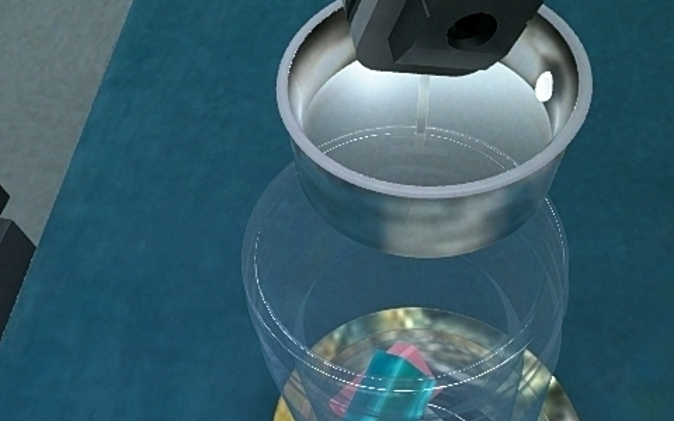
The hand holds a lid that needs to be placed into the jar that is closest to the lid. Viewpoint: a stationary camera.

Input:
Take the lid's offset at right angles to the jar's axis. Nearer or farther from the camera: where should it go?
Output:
nearer
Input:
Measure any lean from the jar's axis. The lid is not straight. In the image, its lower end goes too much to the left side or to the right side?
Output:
left
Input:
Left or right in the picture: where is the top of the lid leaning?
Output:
Right
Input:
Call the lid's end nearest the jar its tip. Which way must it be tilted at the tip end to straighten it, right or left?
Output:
right
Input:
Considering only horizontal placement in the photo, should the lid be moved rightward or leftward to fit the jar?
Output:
It should be moved leftward.
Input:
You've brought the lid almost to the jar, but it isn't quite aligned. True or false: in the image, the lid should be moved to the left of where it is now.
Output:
True
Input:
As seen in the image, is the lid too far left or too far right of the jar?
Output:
Too far right
